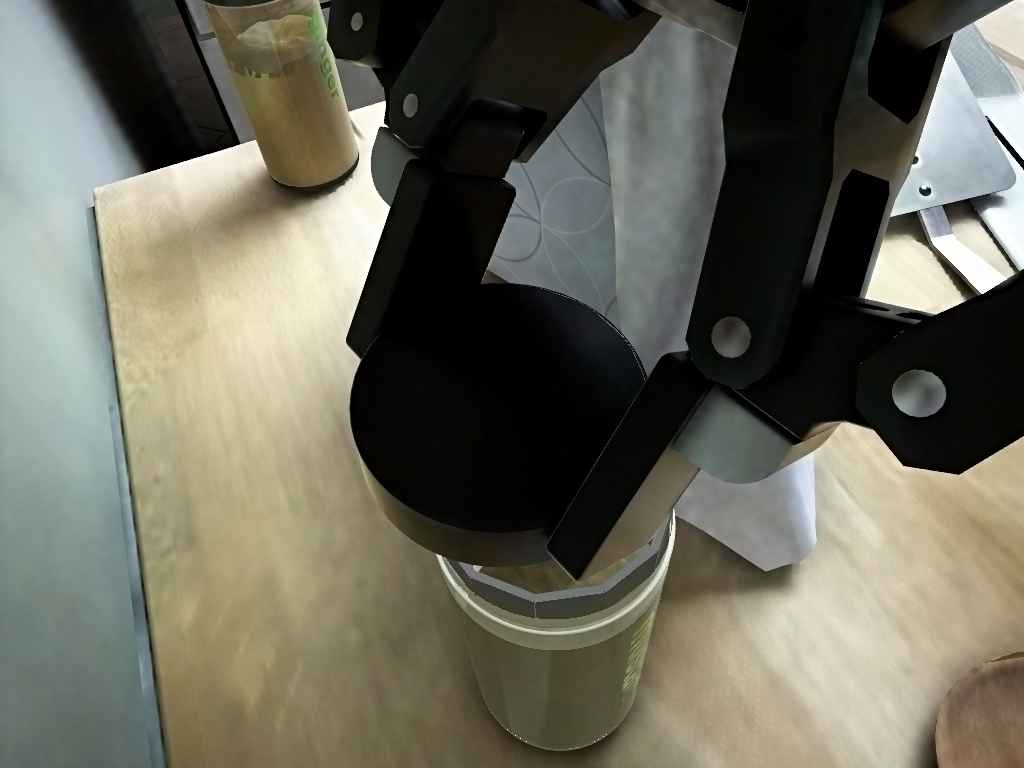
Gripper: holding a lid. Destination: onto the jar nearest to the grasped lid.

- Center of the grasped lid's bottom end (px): (501, 433)
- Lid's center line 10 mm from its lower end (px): (500, 401)
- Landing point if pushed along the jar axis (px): (504, 452)
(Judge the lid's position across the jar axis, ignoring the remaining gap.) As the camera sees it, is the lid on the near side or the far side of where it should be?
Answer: the far side
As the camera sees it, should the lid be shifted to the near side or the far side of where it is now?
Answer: the near side
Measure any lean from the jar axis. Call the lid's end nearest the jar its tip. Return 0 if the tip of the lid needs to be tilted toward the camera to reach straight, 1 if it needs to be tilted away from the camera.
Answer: 0
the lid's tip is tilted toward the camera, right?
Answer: no
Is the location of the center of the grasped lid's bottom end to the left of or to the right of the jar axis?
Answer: Left
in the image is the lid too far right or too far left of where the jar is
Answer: too far left
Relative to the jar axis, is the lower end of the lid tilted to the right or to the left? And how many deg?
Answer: 3.1° left
